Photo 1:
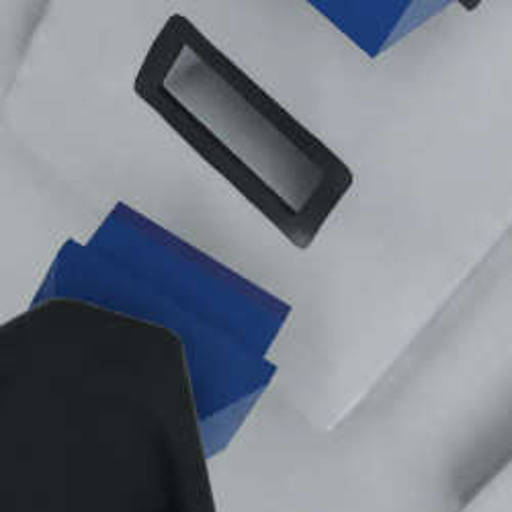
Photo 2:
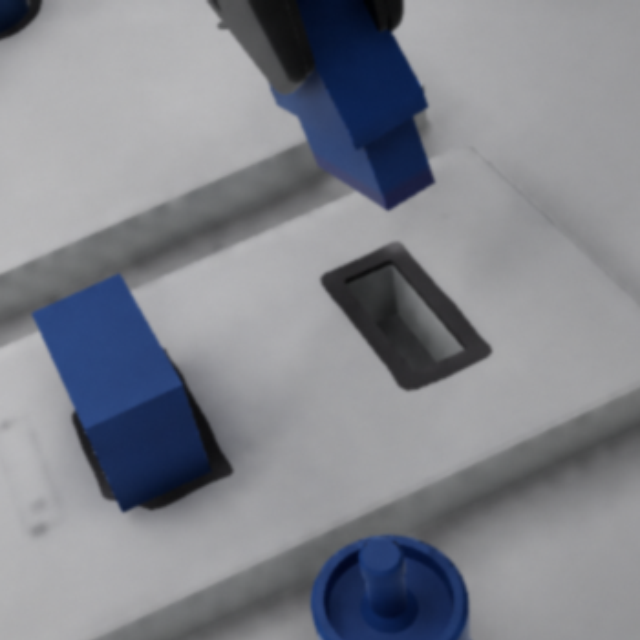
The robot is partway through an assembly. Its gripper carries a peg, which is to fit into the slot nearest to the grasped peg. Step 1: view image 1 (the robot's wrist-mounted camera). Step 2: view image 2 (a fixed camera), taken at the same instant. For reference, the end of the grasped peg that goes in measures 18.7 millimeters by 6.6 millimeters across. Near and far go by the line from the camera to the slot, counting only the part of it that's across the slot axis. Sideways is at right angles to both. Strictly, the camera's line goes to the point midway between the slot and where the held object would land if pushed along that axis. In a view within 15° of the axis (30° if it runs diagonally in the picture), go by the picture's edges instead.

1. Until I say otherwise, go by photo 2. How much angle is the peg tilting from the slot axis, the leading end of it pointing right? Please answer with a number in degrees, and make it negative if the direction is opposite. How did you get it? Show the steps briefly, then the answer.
Leading end at (373, 173)
20 mm back along its center line: (318, 29)
If it were straight, that would be at (357, 33)
The difference has a component of 38.7 px left
At about 9.1 px/mm, that's 38.7 / 9.1 = 4.3 mm
Its back end leans asin(4.3 / 20) = 12° that way, so its leading end points right
So: 12
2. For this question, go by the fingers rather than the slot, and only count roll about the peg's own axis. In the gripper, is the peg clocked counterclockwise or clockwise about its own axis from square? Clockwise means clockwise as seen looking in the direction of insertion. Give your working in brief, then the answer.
Across its leading end, its midline runs from (351, 187) to (395, 160)
Square in the fingers, that would run from (349, 186) to (396, 160)
So it's rolled about 6° counterclockwise
So: counterclockwise
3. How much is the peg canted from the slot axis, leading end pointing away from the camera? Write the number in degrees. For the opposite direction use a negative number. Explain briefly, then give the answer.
If it were straight, the peg would be seen about 51° from end-on
It's seen about 61° from end-on
Its back end leans 61 - 51 = 10° farther from the camera, so its leading end points closer to the camera
So: -10
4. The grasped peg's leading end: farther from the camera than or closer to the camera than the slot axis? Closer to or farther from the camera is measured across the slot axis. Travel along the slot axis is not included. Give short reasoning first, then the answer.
Photo 2: leading end at (373, 173), slot at (402, 313)
Photo 1: leading end at (191, 276), slot at (238, 129)
Let g be the gap along the axis, d the offset away from photo 2's camera, and s the offset to the right in photo 2
s ≈ -1.7 mm
In photo 2 it looks 17.6 mm out along the axis: 0.69 g + 0.73 d + 0.01 s = 17.6
In photo 1 it looks 8.6 mm across the axis (down is positive): 0.99 d - 0.14 s = 8.6
Solving: g = 16.6 mm, d = 8.4 mm
So: farther
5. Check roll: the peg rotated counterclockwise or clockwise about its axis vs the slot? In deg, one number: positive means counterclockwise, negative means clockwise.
4
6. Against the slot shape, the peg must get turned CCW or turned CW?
CW
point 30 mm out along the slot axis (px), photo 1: (42, 267)
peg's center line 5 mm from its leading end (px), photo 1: (171, 306)
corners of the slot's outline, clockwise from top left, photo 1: (183, 40), (326, 174), (293, 219), (155, 88)
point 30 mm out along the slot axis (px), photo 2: (383, 125)
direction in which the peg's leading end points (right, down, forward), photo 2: [0.42, 0.73, 0.54]
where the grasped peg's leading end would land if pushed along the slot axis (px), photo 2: (384, 269)
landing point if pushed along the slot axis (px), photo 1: (291, 199)
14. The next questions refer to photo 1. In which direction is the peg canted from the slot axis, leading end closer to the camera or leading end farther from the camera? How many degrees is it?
11° farther
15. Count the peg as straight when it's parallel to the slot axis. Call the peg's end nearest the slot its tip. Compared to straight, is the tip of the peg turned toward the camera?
No
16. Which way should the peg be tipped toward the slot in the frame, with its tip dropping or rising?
dropping
